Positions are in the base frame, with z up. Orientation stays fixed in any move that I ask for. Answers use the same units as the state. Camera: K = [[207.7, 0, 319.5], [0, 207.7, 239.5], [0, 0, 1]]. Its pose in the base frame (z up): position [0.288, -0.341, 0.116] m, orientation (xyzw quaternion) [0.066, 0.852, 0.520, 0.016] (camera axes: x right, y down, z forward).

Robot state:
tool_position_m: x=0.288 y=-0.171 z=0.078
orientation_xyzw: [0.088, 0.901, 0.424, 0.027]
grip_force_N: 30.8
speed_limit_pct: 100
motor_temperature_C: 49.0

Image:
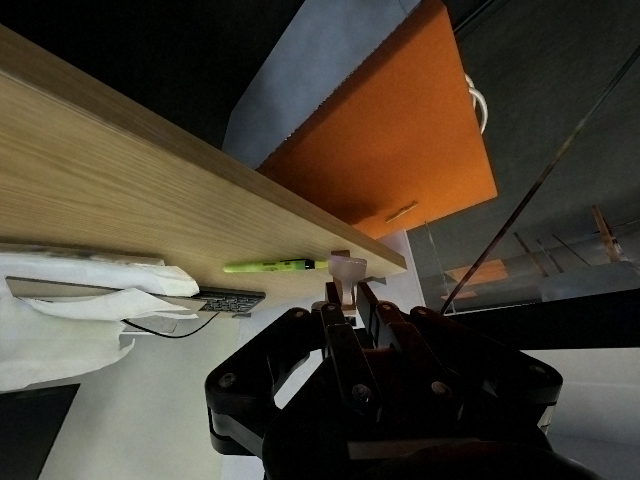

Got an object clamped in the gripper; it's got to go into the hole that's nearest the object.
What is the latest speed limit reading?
100%

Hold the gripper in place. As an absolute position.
x=0.288 y=-0.171 z=0.078

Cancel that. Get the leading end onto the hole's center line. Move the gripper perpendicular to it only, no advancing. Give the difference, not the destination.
x=0.001 y=0.000 z=-0.001
